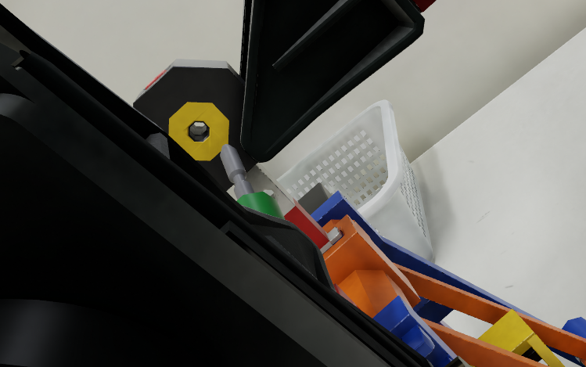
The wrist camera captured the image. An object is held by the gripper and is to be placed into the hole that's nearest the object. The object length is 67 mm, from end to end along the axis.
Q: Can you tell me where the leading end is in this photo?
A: (225, 147)
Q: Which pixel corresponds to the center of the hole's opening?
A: (198, 131)
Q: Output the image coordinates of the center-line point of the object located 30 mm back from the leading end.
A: (249, 203)
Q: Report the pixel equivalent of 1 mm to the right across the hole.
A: 2.7
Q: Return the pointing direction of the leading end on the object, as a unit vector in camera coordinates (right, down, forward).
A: [-0.33, -0.56, 0.76]
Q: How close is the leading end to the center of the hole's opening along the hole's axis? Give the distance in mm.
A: Hard to tell when looking along the axis: about 1 to 27 mm. A side view would help.
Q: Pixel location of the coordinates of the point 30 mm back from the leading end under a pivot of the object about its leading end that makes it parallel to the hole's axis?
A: (229, 169)
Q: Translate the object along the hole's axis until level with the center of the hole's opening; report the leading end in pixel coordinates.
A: (224, 135)
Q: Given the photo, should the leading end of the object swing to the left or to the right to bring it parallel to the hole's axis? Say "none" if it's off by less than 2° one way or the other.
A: right
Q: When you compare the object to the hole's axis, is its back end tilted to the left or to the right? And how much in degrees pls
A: right, 12°
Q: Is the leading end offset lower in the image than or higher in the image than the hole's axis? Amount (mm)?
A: lower, 1.6 mm
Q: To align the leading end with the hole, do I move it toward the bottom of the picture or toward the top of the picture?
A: up
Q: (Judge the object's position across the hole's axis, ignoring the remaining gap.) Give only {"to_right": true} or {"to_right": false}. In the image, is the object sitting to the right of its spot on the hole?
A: {"to_right": true}
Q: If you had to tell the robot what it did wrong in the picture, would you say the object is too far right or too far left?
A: I'd say it's too far right.
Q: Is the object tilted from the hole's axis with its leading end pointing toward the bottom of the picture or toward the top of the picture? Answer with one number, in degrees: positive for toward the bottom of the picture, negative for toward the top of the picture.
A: -24
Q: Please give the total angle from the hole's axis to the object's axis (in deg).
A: 27°
